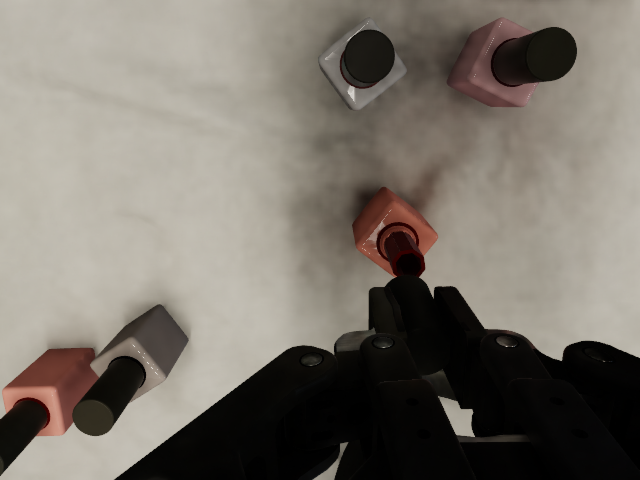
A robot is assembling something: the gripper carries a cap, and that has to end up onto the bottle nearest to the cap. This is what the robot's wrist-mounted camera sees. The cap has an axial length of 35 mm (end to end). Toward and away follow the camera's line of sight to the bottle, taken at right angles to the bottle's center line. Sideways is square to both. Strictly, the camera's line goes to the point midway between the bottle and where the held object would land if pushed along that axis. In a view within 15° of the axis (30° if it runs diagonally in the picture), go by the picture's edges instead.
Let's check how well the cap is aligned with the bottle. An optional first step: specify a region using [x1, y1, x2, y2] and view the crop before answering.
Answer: [280, 170, 450, 340]
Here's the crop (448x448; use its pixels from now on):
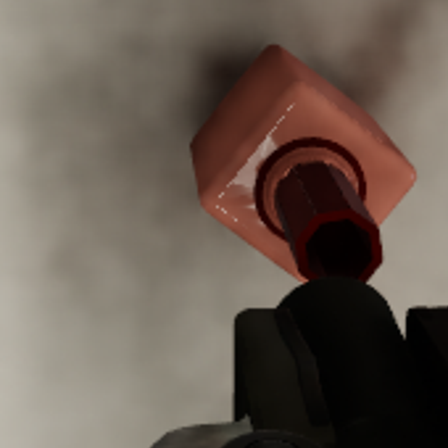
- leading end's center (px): (331, 332)
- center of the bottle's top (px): (339, 251)
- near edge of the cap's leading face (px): (307, 280)
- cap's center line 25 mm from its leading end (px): (364, 433)
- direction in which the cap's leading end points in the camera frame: [0.00, -0.37, 0.93]
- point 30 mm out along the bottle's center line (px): (376, 327)
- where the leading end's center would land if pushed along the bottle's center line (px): (318, 300)
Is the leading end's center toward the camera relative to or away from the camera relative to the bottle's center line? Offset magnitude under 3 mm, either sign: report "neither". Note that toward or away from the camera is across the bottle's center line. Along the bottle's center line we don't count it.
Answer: away
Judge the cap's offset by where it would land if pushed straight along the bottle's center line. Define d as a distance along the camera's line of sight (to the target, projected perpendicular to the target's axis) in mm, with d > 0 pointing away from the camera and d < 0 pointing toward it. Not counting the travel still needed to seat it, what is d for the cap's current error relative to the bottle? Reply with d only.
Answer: 5.6
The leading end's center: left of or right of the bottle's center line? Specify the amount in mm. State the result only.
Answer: left, 5.4 mm
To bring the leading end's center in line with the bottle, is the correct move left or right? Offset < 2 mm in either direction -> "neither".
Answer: right
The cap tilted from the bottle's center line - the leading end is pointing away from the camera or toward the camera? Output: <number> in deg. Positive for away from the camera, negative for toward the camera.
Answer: -7
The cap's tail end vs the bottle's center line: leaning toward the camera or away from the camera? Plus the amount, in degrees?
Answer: away, 7 degrees
